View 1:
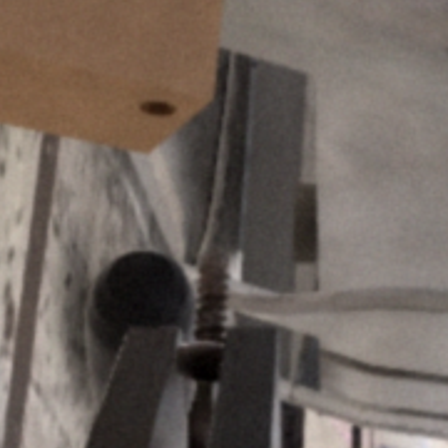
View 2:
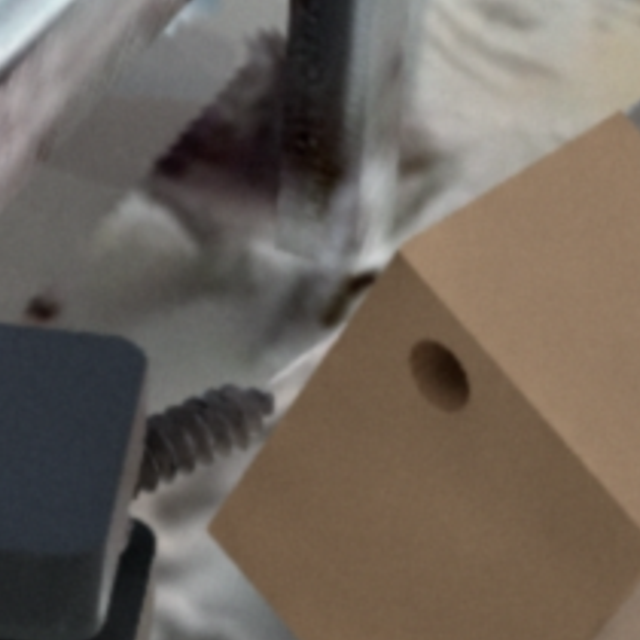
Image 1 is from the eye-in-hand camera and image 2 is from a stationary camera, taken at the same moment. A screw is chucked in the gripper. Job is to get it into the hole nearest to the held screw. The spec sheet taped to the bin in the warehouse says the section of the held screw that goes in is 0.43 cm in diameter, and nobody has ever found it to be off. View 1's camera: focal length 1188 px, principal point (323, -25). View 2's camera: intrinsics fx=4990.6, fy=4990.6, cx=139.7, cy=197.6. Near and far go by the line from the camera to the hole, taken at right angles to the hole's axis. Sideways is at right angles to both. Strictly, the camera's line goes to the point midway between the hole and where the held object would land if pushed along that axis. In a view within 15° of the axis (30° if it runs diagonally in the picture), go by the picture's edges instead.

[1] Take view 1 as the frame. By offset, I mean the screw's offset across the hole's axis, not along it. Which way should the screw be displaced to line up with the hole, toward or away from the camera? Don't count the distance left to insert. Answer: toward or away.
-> toward
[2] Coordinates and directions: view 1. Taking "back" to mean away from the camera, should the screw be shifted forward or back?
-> forward
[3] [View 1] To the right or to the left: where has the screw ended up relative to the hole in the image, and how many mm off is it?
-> To the right, 10 mm
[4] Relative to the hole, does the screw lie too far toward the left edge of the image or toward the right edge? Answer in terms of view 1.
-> It lies too far toward the right edge.
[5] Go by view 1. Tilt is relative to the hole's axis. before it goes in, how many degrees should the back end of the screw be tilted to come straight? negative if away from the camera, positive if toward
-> -8°
